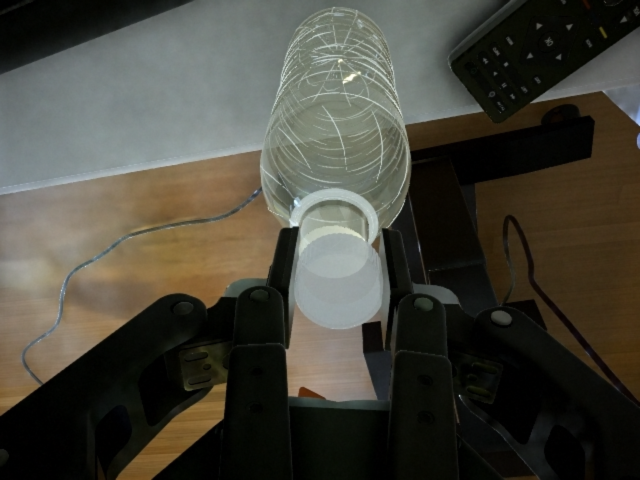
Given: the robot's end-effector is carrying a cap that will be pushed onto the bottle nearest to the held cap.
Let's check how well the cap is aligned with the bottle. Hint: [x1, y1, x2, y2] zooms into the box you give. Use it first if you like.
[270, 190, 420, 340]
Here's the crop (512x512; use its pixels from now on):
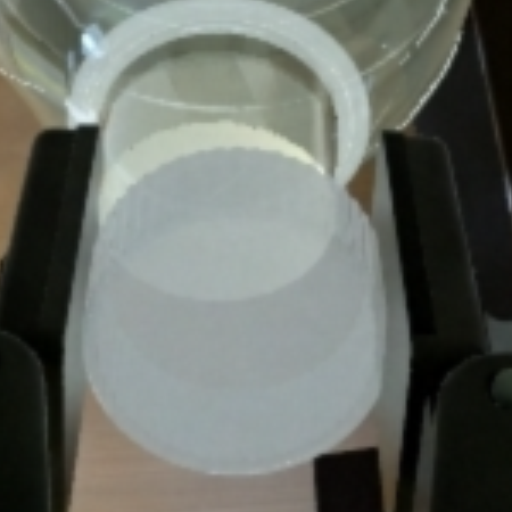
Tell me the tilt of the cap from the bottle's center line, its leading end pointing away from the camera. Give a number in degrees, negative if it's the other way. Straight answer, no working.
15
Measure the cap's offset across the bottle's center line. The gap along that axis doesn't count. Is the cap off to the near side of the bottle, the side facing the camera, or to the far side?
far
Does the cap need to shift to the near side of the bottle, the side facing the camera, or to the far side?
near
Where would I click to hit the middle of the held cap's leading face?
[236, 280]
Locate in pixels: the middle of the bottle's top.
[216, 215]
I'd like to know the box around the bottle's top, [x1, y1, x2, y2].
[96, 121, 337, 302]
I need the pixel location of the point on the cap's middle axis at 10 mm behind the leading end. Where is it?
[236, 331]
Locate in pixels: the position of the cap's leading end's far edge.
[233, 406]
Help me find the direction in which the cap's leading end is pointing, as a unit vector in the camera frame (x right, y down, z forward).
[0.04, -0.42, 0.91]
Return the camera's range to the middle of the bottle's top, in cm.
16.5 cm
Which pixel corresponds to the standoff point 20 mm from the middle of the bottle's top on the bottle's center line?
[212, 363]
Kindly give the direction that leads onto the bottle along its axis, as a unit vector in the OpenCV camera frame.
[0.04, -0.64, 0.76]
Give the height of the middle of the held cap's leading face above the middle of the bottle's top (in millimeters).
4.8 mm
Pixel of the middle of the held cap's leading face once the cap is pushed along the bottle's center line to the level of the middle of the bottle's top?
[236, 247]
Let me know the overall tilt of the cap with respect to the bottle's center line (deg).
15°
